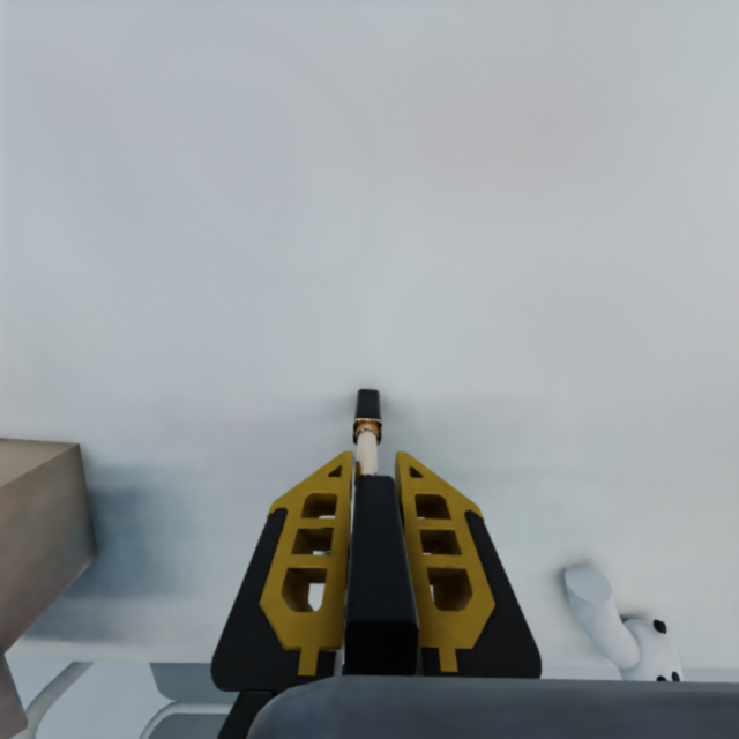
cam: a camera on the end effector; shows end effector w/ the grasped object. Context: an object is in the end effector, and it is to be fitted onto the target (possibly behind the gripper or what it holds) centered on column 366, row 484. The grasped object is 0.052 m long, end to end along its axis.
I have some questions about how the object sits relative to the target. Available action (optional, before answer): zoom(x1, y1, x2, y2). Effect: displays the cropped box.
zoom(290, 430, 460, 600)
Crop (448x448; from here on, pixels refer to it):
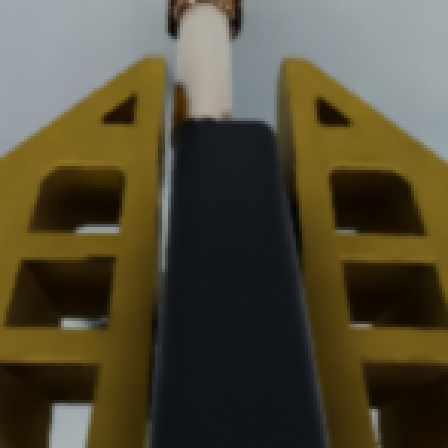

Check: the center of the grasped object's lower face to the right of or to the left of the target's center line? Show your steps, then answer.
Leading end at [224, 167], target at [201, 143]
Gap along the axis ≈ 1.2 mm
Pushed straight on, it lands at [224, 161]
Its miss has a component of 22.7 px right
Scale that way ≈ 6.88 px/mm
Offset = 22.7 / 6.88 = 3.3 mm
=> right

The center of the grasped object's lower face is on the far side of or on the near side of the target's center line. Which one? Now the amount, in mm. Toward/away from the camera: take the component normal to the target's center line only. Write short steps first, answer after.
Leading end at [224, 167], target at [201, 143]
Gap along the axis ≈ 1.2 mm
Pushed straight on, it lands at [224, 161]
Its miss has a component of 18.2 px to the far side
Scale that way ≈ 5.73 px/mm
Offset = 18.2 / 5.73 = 3.2 mm
=> far side, 3.2 mm

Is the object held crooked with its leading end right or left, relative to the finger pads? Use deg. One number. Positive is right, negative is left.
0

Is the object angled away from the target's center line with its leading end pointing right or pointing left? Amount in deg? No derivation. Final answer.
left, 1°

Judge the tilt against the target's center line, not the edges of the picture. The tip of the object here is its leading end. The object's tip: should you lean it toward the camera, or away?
toward

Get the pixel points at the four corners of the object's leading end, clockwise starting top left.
[173, 118], [277, 121], [273, 214], [172, 212]

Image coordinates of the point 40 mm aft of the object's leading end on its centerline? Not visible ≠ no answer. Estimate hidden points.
[235, 428]

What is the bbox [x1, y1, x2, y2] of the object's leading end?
[172, 118, 277, 214]

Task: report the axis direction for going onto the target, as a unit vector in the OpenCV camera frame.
[0.00, -0.28, 0.96]
